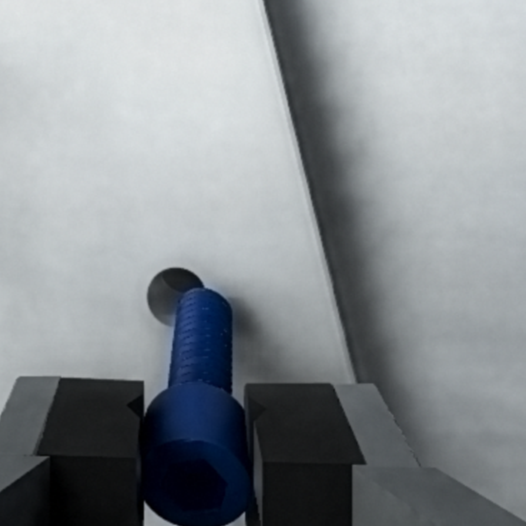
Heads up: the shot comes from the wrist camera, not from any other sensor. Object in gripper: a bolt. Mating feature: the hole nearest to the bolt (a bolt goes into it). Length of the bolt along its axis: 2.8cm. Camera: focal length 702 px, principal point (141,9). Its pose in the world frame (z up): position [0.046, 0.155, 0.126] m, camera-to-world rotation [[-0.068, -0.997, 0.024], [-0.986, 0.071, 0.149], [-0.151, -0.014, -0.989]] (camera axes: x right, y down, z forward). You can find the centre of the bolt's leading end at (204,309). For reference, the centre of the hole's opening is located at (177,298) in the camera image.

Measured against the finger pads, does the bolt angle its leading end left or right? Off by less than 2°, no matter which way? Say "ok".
right

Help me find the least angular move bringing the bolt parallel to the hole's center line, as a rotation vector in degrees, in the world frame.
[0, 16, 0]

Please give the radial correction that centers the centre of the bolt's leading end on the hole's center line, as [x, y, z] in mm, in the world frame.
[0.5, 4.2, 0.0]

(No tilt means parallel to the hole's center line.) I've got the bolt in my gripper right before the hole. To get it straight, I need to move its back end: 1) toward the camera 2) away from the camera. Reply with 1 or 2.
1

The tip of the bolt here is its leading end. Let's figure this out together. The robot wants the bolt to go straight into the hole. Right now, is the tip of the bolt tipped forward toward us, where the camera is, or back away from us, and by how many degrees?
Forward toward us, 15 degrees.

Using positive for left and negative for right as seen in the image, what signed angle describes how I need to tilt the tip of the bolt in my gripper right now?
-4°

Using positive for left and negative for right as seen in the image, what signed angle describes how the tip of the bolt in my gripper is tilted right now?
4°

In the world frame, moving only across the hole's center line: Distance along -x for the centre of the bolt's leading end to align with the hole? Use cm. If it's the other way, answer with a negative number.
-0.05
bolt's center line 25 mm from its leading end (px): (195,459)
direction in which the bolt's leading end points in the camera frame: [0.13, -0.26, 0.96]
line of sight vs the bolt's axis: 38°
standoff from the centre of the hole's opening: 0.30 cm
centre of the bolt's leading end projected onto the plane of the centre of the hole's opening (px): (205,301)
